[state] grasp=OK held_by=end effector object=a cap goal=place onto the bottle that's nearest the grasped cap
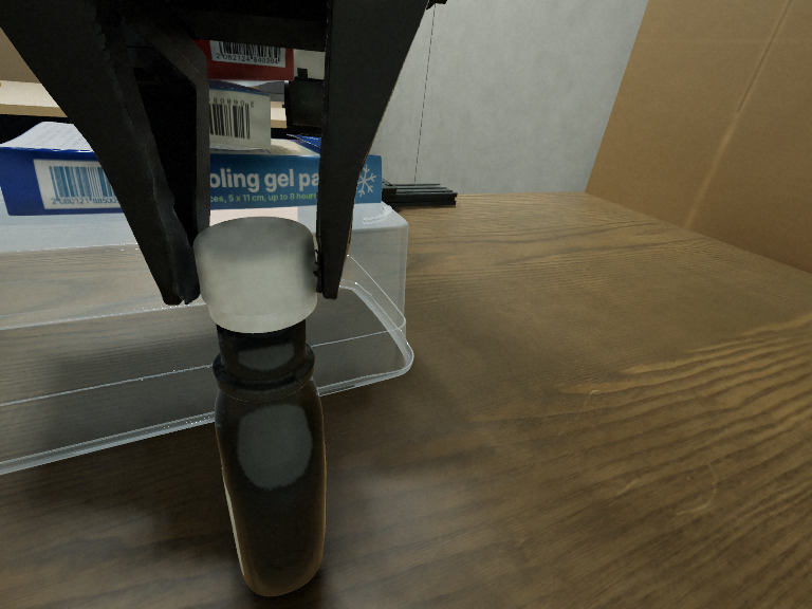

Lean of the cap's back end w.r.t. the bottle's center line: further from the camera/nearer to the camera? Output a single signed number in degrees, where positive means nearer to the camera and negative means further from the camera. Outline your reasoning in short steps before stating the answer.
Bottom at [265, 304]
20 mm back along its center line: [254, 238]
If it were straight, that would be at [260, 237]
The difference has a component of 0.4 px nearer to the camera
At about 1.42 px/mm, that's 0.4 / 1.42 = 0.3 mm
Its back end leans asin(0.3 / 20) = 1° that way, so its bottom points further from the camera
So: 1
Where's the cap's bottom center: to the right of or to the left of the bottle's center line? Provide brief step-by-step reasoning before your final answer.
Bottom at [265, 304], bottle at [262, 317]
Gap along the axis ≈ 3.5 mm
Pushed straight on, it lands at [266, 314]
Its miss has a component of 4.2 px to the right
Scale that way ≈ 3.7 px/mm
Offset = 4.2 / 3.7 = 1.1 mm
So: right
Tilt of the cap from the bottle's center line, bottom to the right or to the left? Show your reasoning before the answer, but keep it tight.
Bottom at [265, 304]
20 mm back along its center line: [254, 238]
If it were straight, that would be at [260, 237]
The difference has a component of 5.5 px to the left
At about 4.1 px/mm, that's 5.5 / 4.1 = 1.3 mm
Its back end leans asin(1.3 / 20) = 4° that way, so its bottom points to the right
So: right
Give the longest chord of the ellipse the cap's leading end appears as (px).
108
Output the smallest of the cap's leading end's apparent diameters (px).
53
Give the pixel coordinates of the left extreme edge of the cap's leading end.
[209, 311]
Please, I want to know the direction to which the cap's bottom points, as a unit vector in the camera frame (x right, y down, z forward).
[-0.05, 0.85, 0.52]
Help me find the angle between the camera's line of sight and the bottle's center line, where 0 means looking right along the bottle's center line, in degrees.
58
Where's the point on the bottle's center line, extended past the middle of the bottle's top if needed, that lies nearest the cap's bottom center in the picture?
[261, 306]
